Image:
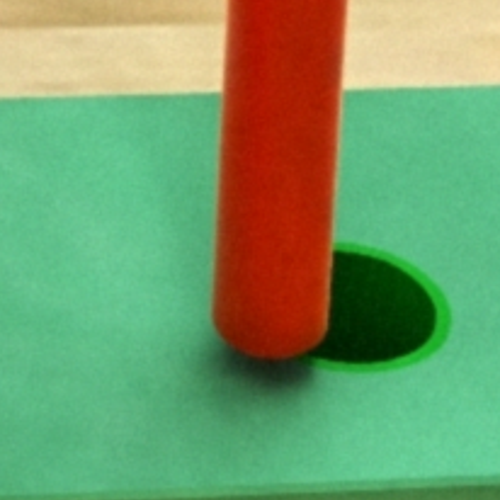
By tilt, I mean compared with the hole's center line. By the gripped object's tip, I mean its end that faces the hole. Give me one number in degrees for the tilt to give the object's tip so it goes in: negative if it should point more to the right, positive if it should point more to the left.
+2.8°
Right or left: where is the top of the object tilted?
left
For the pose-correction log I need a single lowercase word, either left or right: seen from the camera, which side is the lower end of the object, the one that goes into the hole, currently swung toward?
right
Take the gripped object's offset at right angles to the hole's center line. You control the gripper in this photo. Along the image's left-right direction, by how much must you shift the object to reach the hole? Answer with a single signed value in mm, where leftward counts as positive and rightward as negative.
-6 mm
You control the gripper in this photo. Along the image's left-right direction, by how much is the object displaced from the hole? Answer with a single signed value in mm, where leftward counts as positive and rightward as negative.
+6 mm
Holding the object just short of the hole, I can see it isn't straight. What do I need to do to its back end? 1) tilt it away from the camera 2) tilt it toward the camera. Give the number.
1
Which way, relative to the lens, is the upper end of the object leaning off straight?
Toward the lens
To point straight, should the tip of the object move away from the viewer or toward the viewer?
toward
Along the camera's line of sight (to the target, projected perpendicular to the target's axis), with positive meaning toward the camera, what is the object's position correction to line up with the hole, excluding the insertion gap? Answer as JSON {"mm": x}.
{"mm": -8}
